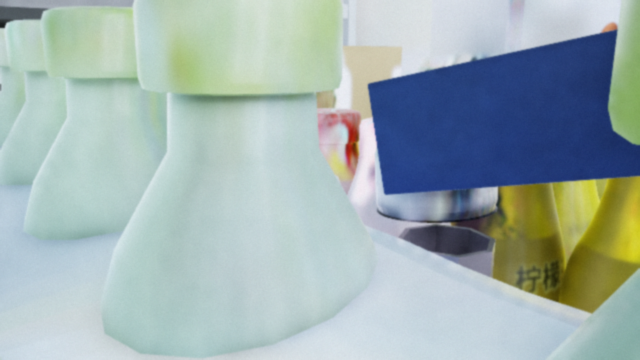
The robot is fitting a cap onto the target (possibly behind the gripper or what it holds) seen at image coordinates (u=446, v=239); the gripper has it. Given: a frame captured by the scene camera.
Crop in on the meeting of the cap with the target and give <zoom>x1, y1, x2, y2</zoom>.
<zoom>320, 120, 520, 320</zoom>
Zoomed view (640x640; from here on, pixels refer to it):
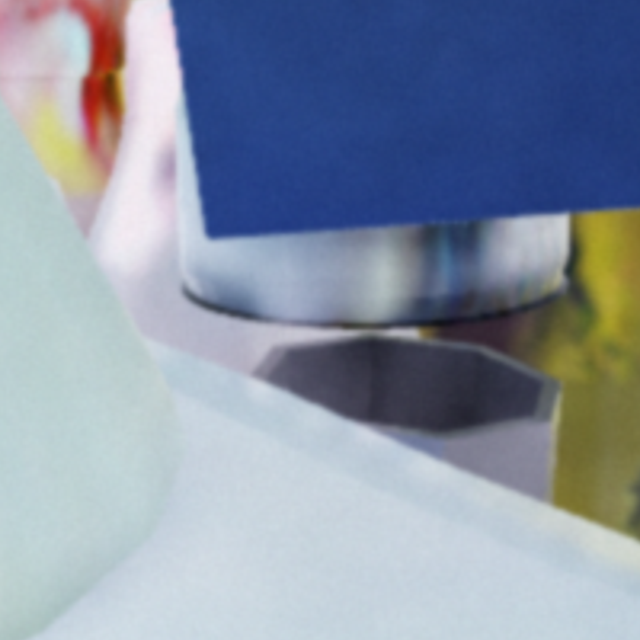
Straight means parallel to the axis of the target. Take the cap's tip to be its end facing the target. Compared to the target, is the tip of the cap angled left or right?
Right.
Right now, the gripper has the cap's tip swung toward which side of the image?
Right
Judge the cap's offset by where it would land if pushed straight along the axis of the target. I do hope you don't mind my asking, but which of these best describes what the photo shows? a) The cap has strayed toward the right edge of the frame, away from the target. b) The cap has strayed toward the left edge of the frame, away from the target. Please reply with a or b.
b
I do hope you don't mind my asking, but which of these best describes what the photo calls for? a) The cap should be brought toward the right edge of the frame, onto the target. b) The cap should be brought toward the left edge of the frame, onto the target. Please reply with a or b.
a
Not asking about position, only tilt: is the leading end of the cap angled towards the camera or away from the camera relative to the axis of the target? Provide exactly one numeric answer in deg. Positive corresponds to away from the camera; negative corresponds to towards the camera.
-2
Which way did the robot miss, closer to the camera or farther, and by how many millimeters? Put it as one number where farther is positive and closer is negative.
+2 mm
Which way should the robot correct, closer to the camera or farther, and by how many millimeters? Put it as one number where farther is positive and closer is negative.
-2 mm
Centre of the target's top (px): (403,381)
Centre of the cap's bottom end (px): (369,280)
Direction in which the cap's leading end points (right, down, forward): [0.06, 0.98, 0.17]
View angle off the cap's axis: 77°
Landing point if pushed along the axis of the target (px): (364,372)
